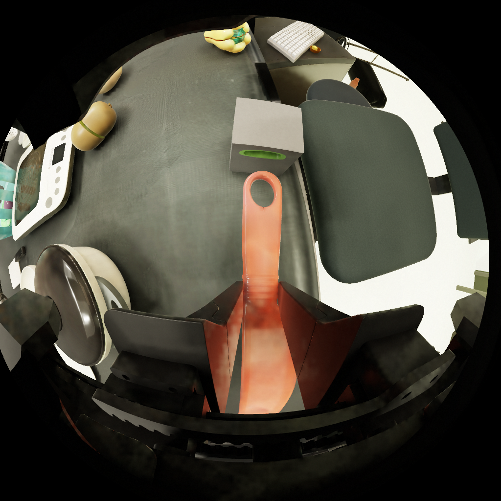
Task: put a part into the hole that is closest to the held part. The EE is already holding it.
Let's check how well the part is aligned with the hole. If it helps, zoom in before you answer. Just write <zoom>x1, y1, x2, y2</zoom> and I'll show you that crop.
<zoom>170, 110, 360, 300</zoom>
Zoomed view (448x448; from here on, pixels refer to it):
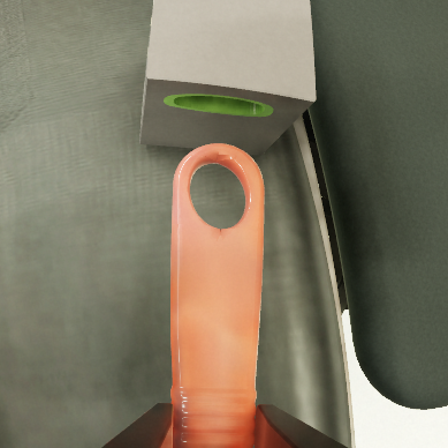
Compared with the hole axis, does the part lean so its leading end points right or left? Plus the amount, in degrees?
left, 3.0 deg
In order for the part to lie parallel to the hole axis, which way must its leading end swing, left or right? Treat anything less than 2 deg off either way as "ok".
right
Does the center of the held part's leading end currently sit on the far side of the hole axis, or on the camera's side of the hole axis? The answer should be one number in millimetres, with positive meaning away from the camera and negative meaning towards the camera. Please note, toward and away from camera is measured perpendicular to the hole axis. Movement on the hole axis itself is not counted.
-4
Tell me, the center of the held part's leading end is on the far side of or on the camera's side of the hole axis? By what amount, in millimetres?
camera's side, 4 mm
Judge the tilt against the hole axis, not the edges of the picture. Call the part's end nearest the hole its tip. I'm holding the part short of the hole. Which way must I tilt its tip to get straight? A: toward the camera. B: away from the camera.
A
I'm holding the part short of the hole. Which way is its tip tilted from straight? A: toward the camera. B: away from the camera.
B
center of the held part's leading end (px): (219, 146)
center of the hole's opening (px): (219, 104)
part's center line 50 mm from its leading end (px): (221, 333)
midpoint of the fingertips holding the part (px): (208, 423)
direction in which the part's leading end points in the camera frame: [0.00, -1.00, 0.01]
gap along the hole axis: 15 mm
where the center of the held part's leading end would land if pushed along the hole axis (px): (220, 98)
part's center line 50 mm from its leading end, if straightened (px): (211, 332)
